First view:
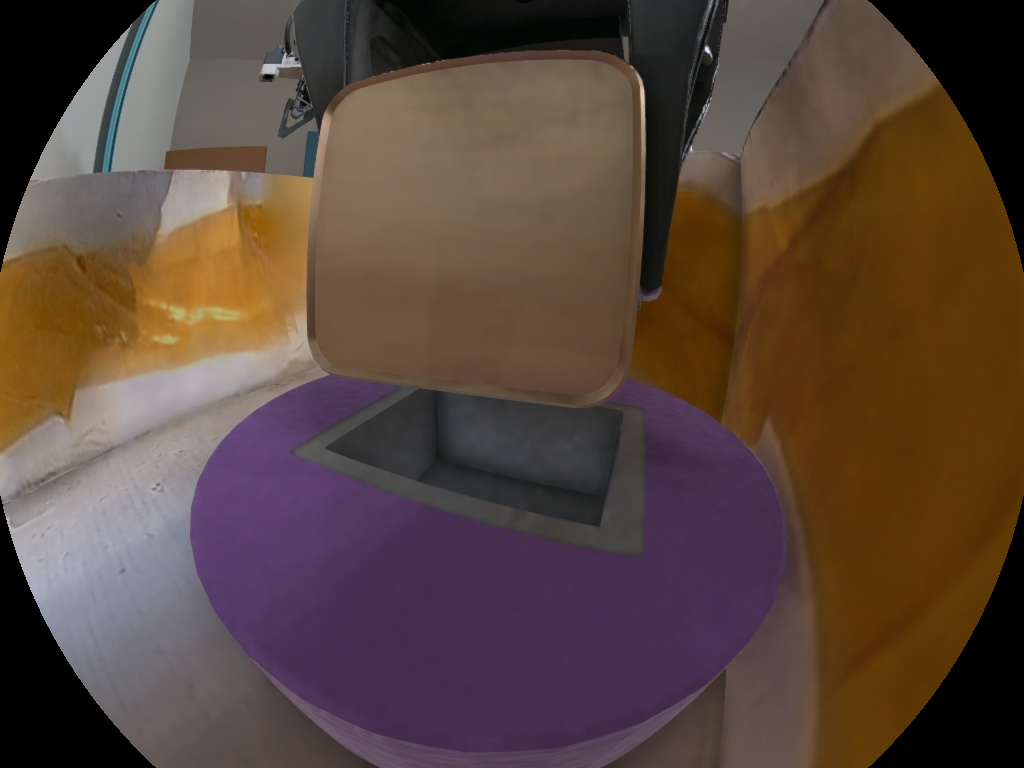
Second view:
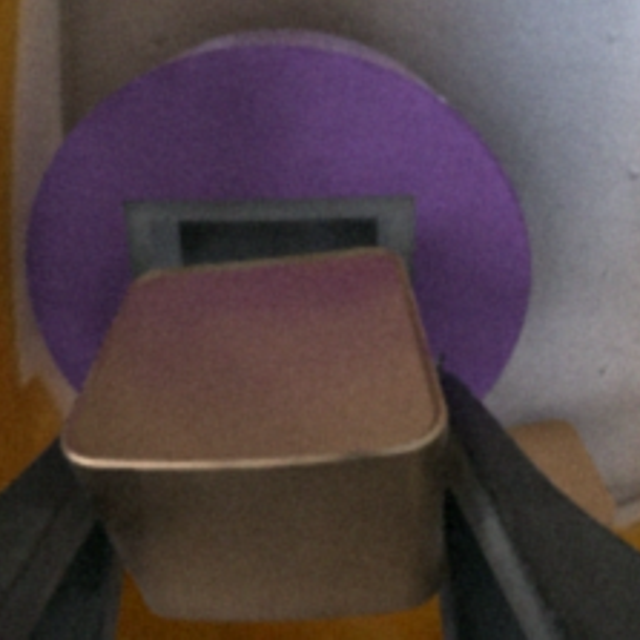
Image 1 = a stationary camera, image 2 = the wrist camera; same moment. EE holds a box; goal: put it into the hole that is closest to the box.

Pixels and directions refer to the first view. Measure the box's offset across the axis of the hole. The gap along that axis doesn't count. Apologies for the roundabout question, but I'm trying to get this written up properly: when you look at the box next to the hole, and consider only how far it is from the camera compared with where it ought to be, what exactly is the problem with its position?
It's too far from the camera
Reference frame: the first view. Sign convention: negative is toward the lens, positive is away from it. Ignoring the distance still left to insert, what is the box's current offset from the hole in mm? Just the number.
1.2
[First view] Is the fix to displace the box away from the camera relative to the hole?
No
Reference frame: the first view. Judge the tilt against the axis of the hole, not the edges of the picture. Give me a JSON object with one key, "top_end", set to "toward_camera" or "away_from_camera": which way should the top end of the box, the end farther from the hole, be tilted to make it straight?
{"top_end": "toward_camera"}
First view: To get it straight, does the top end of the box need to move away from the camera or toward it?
Toward
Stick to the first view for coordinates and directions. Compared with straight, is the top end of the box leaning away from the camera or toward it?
Away
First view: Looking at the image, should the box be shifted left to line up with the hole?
No
